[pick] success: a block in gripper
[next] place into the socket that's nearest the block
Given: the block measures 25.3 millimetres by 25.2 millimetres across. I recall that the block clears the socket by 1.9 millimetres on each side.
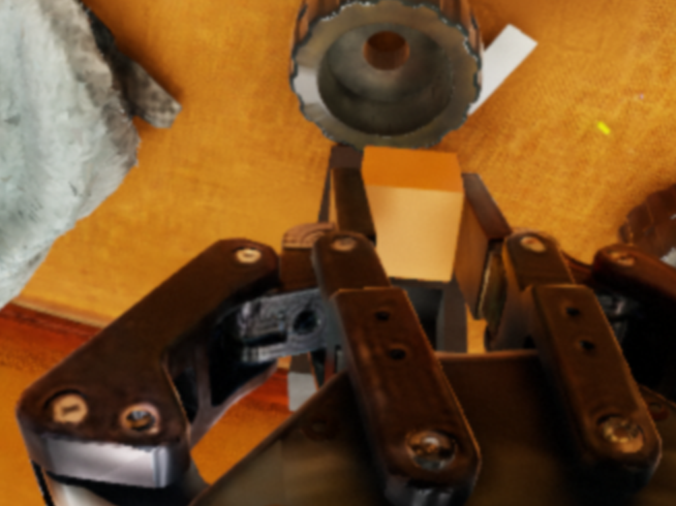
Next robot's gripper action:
Tilt the block's back end 15° towards the camera, pivoting on its leading end. Shift the block 5.9 mm towards the camera. Then push it straight in.

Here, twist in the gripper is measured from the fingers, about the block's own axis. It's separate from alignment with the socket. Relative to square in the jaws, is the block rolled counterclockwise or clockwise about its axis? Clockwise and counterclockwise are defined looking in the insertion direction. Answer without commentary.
clockwise
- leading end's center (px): (401, 253)
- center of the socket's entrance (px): (394, 323)
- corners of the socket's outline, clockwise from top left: (349, 281), (443, 289), (443, 368), (338, 359)
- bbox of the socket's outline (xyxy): [338, 281, 443, 368]
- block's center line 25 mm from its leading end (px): (411, 168)
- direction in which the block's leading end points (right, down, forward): [-0.03, 0.92, 0.39]
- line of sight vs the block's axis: 60°
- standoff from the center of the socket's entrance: 23.1 mm
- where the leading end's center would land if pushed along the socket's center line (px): (394, 307)
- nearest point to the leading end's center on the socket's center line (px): (402, 269)
